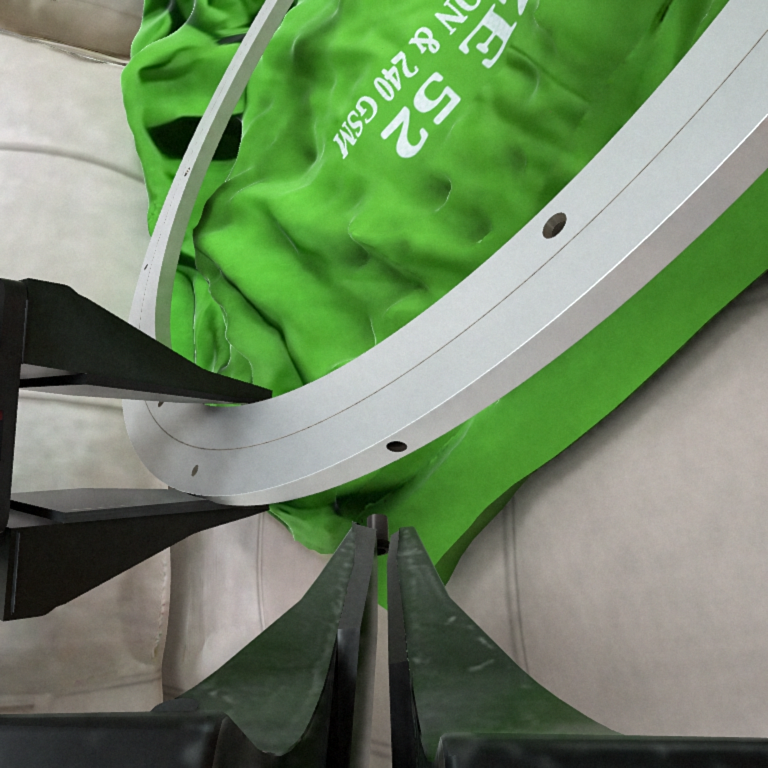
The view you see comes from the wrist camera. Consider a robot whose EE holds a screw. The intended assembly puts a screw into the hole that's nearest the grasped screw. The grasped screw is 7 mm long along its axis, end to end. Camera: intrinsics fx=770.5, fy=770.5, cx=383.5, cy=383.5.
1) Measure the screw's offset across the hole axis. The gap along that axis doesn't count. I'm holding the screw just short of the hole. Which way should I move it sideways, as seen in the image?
Right.

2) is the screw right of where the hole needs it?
no

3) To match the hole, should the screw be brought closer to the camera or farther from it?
Closer

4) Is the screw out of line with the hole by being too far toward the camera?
No

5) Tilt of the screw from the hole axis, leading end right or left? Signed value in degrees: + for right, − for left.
-5

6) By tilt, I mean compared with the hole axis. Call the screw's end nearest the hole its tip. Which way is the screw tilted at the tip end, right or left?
Left

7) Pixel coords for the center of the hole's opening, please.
[396, 446]

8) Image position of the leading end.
[377, 518]

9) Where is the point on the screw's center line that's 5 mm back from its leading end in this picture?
[378, 541]

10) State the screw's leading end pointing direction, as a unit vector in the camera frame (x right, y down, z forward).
[-0.04, -0.81, 0.59]

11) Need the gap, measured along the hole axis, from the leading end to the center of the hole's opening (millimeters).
16.0

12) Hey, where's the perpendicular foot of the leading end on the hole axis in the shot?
[394, 515]

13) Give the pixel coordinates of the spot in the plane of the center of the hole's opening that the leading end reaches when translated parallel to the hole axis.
[380, 450]
